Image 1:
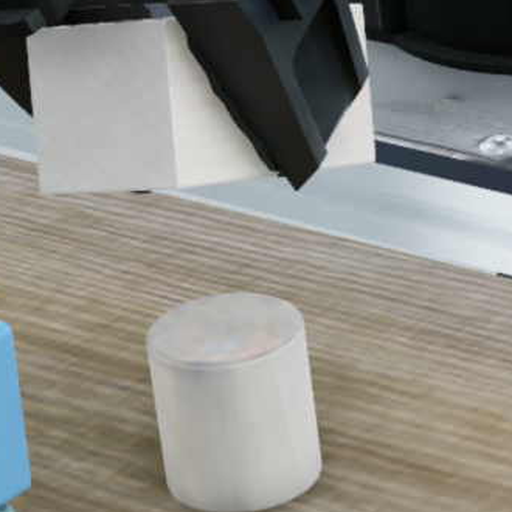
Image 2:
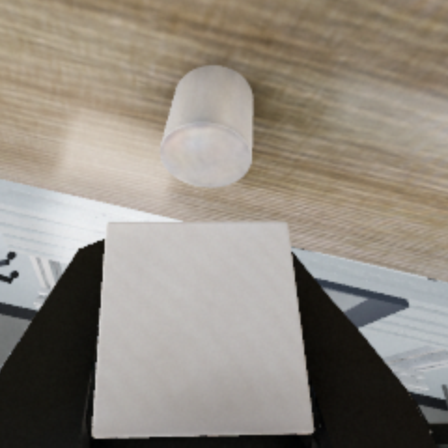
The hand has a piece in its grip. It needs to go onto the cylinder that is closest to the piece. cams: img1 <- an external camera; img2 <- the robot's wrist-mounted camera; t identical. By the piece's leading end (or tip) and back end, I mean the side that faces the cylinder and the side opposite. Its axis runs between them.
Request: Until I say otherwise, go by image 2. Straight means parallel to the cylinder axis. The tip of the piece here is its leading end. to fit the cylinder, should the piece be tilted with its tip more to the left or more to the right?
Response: right
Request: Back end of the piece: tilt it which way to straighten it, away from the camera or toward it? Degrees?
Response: Toward the camera, 20.7°
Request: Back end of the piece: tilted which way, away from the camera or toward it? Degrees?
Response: Away from the camera, 20.7°
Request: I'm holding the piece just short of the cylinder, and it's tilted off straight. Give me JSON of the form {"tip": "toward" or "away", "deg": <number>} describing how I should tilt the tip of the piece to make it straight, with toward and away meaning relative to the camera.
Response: {"tip": "away", "deg": 20.7}
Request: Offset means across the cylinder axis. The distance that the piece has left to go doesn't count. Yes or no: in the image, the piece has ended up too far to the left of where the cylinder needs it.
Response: Yes
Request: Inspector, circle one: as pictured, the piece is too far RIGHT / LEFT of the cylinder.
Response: Left
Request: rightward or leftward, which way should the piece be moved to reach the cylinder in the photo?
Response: rightward
